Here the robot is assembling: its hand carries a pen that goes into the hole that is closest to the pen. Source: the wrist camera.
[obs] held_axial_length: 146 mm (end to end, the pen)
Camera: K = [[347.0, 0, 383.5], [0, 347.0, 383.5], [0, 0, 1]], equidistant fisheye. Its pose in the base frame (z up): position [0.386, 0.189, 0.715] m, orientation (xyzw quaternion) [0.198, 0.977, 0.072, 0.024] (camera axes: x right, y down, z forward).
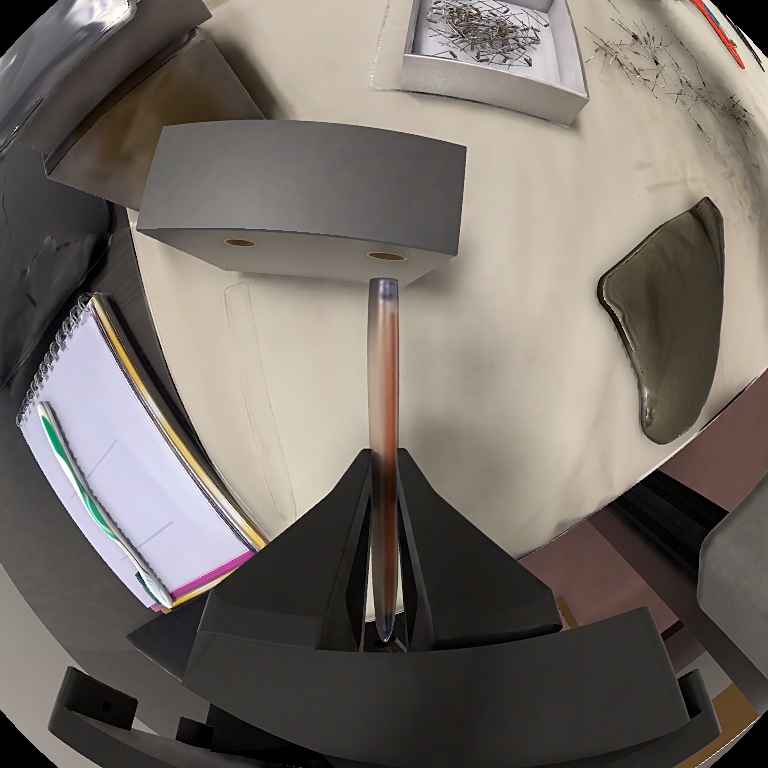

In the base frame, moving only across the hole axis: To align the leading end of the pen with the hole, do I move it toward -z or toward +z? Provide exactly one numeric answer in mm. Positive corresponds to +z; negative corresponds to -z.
1.5
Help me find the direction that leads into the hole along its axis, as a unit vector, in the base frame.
[-0.50, -0.87, 0.00]
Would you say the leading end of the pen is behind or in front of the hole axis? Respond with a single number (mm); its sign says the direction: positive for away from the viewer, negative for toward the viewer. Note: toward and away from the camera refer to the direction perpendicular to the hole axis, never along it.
1.5
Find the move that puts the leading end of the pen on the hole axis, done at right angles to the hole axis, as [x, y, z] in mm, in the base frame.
[-0.1, 0.1, 1.5]
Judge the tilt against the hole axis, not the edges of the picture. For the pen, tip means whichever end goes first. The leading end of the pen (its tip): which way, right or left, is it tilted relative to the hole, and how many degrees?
Left, 7°
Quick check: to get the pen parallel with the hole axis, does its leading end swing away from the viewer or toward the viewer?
Toward
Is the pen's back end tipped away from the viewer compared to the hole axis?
No
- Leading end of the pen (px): (383, 279)
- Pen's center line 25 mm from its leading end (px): (383, 356)
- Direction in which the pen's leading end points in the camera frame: [0.00, -1.00, -0.09]
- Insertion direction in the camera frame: [0.12, -0.98, -0.15]
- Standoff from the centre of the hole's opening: 7.5 mm
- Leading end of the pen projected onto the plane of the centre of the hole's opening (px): (386, 257)
